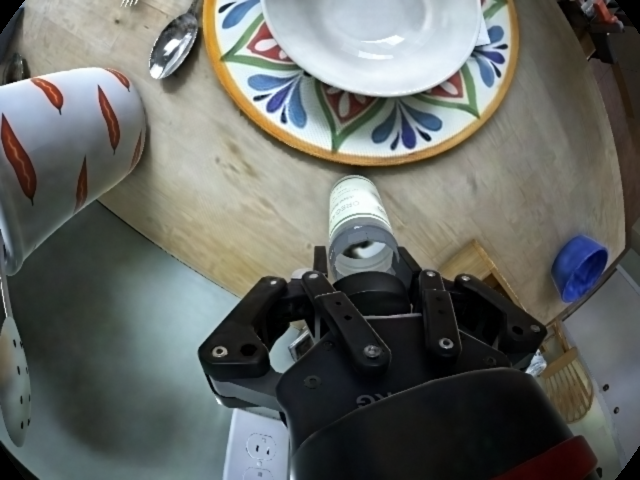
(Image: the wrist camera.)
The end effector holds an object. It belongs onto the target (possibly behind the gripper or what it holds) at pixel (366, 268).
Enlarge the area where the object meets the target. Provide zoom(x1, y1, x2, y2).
zoom(290, 200, 450, 360)
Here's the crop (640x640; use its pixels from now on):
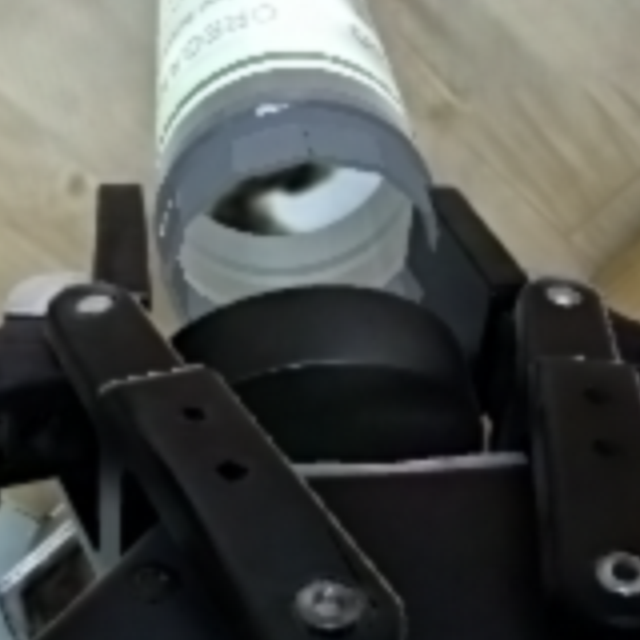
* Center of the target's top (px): [305, 273]
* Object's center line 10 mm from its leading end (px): [310, 457]
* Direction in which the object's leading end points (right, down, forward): [-0.02, -0.62, 0.78]
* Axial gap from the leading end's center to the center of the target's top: 19 mm
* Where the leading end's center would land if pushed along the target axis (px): [288, 317]
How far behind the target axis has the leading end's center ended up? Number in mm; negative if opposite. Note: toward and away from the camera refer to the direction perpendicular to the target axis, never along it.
9
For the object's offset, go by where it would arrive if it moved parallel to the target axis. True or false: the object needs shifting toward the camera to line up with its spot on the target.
True
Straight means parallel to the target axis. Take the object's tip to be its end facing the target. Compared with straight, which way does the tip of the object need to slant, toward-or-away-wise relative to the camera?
Away from the camera
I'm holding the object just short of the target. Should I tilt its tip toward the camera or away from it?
Away from the camera.
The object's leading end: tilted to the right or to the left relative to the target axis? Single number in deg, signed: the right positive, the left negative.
-1
